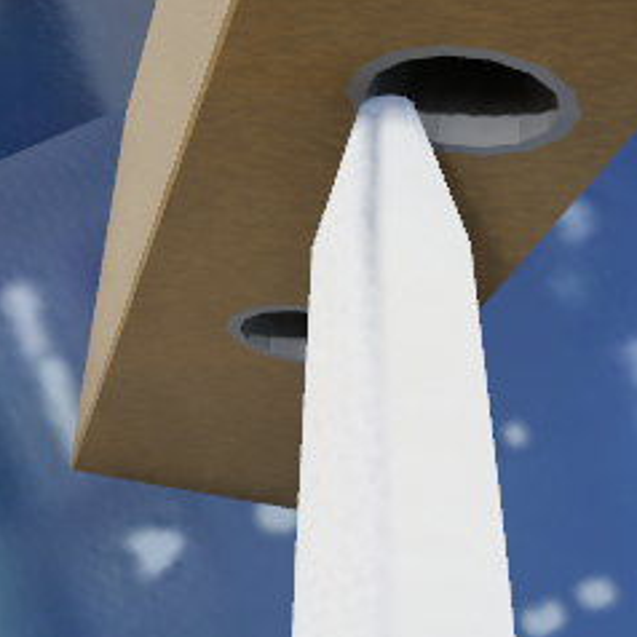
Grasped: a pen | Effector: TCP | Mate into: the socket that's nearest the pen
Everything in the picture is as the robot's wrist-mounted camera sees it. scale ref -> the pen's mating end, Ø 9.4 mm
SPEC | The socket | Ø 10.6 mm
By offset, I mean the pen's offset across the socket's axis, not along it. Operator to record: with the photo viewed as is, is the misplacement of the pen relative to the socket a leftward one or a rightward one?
Leftward
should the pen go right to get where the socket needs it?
yes
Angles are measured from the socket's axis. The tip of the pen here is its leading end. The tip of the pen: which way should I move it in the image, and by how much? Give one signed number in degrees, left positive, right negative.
-8°
